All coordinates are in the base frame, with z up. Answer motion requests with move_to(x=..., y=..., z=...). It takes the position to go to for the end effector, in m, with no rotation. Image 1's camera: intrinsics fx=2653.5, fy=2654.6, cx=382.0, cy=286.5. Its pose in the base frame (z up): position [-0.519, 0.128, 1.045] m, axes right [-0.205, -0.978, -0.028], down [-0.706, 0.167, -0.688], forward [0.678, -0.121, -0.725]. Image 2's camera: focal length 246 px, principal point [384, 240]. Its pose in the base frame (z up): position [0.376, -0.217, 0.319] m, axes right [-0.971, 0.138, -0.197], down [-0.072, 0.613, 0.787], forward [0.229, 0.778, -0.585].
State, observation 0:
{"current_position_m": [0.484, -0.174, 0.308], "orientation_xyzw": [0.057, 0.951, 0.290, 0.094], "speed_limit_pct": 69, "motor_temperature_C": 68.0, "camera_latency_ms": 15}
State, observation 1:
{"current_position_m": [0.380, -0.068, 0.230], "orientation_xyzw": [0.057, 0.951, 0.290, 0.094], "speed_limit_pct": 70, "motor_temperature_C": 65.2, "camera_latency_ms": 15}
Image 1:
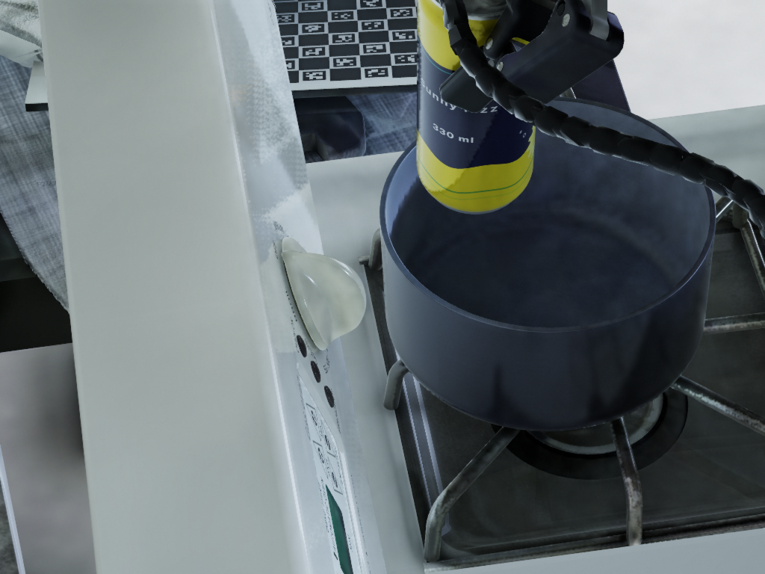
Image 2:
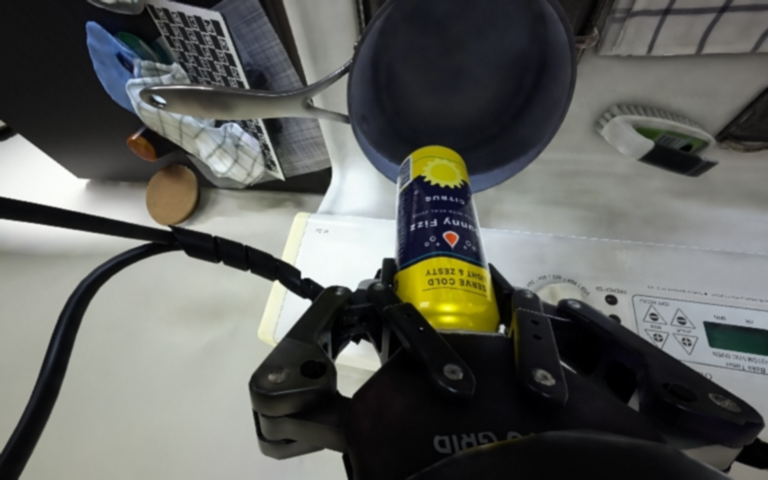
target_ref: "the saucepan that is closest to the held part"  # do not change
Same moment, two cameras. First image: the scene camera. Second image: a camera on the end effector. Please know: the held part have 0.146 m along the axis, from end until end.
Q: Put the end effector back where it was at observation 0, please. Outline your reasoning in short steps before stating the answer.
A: Now at [0.380, -0.068, 0.230]
Move by [0.104, -0.106, 0.078]
x: 0.380 + 0.104 = 0.484
y: -0.068 - 0.106 = -0.174
z: 0.230 + 0.078 = 0.308
Answer: move_to(x=0.484, y=-0.174, z=0.308)
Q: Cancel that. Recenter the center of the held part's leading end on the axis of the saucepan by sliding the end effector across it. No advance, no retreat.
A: move_to(x=0.369, y=-0.102, z=0.230)
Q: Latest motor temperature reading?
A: 65.2 C
